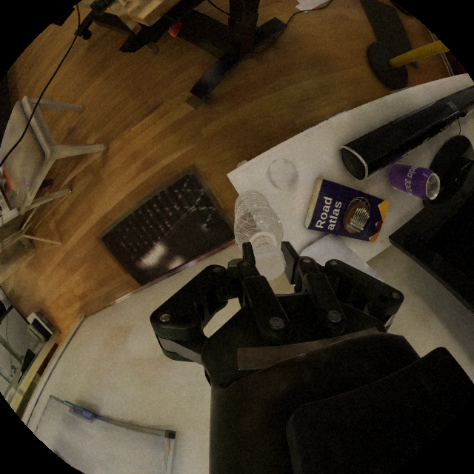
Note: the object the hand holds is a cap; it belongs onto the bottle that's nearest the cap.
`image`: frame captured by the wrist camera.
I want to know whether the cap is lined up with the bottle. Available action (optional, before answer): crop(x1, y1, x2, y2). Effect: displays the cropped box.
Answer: crop(220, 200, 320, 300)
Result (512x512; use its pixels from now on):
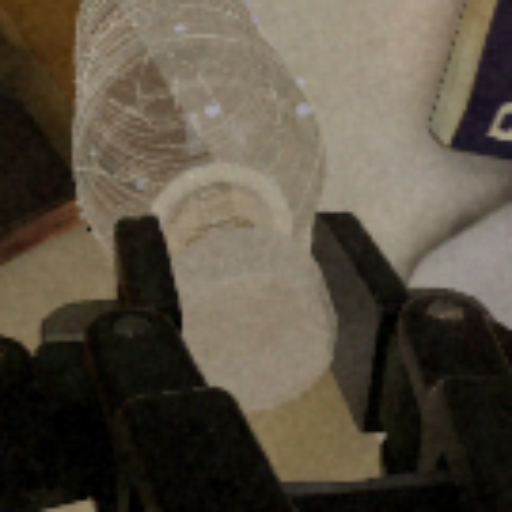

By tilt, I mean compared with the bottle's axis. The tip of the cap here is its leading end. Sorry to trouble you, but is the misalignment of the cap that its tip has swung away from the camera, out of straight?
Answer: No

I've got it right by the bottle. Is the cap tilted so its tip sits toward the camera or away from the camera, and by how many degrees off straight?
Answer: Tip toward the camera, 6°

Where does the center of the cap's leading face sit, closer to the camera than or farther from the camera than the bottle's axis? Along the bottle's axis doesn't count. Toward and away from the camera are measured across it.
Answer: closer

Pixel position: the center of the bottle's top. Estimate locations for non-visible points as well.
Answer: (227, 261)

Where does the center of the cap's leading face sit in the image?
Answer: (239, 299)

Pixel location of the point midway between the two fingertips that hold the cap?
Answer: (233, 269)

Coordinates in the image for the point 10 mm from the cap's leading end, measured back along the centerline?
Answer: (247, 336)

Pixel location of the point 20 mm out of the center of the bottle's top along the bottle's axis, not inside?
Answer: (241, 312)

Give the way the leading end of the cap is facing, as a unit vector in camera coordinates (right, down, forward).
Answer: [-0.02, -0.50, 0.87]

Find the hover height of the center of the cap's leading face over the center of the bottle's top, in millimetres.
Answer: 34.1

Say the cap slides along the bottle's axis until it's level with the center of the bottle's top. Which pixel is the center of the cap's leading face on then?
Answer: (214, 212)

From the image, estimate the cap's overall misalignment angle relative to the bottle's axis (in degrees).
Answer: 6

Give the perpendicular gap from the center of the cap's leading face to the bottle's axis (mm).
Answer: 11.6
